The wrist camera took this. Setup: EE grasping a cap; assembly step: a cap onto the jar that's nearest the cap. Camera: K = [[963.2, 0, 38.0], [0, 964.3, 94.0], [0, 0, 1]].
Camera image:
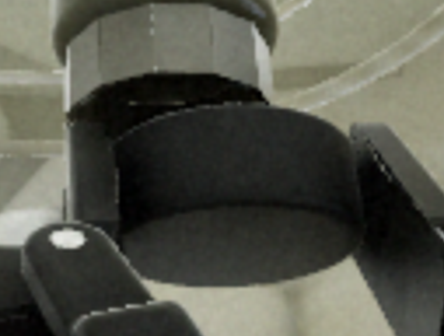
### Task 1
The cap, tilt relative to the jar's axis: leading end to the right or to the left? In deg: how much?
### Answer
0 degrees
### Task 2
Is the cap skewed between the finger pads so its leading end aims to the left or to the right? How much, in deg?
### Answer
0 degrees
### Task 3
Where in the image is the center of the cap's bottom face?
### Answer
(223, 157)
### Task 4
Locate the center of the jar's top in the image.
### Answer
(168, 124)
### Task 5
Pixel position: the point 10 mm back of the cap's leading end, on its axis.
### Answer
(228, 211)
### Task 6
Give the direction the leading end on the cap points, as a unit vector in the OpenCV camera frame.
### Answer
[0.01, -0.88, 0.48]
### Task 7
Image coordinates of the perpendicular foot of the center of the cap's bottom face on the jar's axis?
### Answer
(170, 156)
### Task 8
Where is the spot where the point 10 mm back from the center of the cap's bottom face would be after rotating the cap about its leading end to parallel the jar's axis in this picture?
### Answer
(228, 211)
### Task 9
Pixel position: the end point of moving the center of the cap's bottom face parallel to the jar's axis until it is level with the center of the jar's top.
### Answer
(220, 125)
